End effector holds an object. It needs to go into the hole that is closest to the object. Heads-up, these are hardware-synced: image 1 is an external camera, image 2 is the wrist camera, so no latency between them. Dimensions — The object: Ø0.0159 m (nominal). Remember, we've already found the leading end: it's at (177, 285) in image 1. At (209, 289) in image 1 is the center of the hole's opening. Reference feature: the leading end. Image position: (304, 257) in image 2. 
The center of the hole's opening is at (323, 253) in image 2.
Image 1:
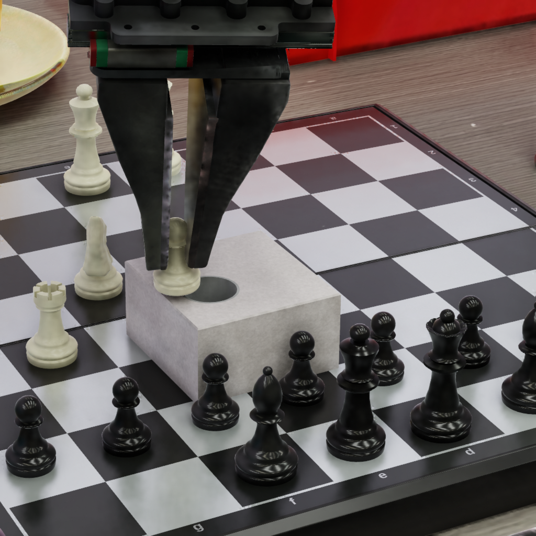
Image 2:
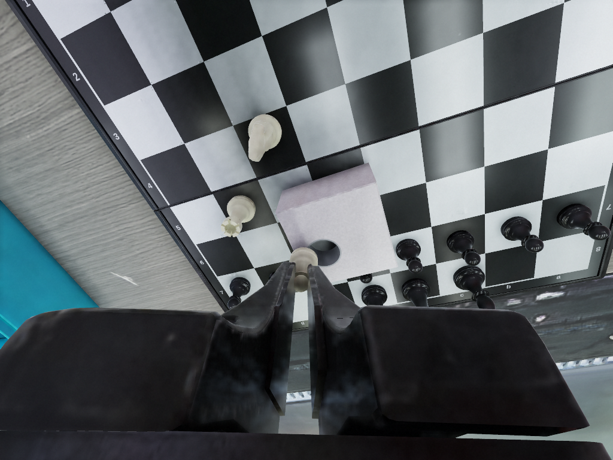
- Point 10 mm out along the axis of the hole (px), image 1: (209, 262)
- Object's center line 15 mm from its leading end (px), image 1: (176, 245)
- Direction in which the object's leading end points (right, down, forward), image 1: [0.00, 0.88, 0.47]
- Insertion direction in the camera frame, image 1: [-0.01, 0.89, 0.45]
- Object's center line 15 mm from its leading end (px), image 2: (301, 275)
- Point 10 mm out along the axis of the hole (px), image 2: (323, 264)
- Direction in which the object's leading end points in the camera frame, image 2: [0.07, -0.55, 0.83]
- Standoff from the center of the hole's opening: 2.9 mm
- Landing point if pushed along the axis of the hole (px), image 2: (304, 254)
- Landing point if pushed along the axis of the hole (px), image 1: (177, 293)

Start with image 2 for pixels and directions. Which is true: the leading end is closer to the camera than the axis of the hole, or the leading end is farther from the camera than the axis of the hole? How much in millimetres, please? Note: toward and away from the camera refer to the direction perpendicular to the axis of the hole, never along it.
1.7 mm farther

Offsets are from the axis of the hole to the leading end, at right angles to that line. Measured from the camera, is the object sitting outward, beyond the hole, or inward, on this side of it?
Outward

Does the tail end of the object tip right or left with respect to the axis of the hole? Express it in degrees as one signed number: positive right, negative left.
-1
